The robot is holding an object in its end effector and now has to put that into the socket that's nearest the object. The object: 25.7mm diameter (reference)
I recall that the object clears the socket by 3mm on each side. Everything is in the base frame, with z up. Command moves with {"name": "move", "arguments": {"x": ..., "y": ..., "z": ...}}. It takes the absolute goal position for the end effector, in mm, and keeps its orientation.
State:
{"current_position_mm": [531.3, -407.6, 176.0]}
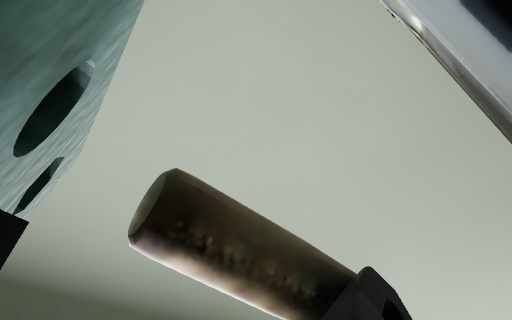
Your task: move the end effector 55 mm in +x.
{"name": "move", "arguments": {"x": 586.3, "y": -407.6, "z": 176.0}}
